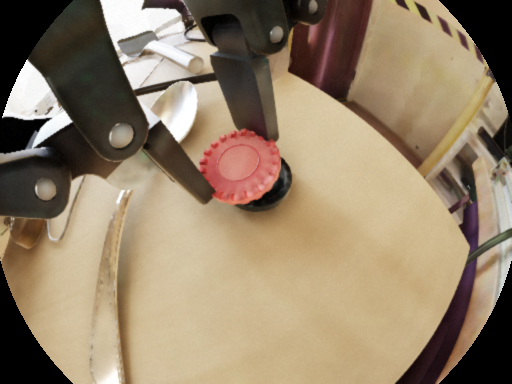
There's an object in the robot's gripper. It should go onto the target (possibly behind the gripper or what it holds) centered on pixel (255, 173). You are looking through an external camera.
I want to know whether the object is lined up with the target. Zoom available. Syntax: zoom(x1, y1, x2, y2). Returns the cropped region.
zoom(120, 100, 330, 310)
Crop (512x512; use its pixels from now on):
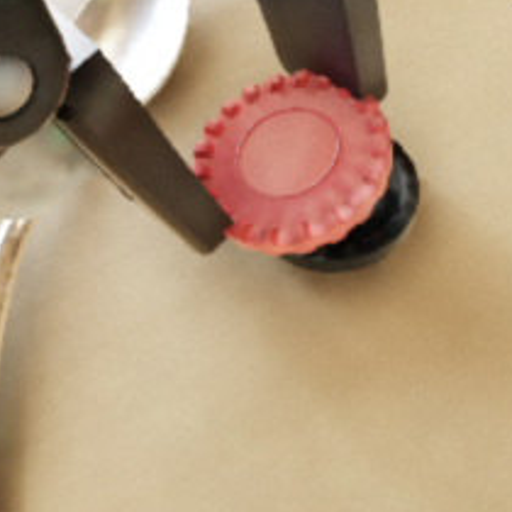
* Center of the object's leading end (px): (293,163)
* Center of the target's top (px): (331,179)
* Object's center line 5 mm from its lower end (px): (284,146)
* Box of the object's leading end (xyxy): [203, 89, 392, 257]
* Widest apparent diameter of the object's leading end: 195 px
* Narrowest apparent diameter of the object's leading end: 160 px
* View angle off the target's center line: 37 degrees
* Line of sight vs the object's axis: 36 degrees
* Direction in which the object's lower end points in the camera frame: [0.18, 0.41, 0.90]
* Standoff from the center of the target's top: 8 mm
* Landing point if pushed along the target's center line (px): (296,191)
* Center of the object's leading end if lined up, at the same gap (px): (331,151)
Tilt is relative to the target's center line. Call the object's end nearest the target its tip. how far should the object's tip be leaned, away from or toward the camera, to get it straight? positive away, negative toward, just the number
-7°
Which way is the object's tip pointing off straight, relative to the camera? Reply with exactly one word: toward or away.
away
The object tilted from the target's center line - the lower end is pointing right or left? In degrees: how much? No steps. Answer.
Right, 11 degrees
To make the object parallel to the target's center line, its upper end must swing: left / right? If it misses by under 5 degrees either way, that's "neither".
Right
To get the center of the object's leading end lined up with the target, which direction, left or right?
Right
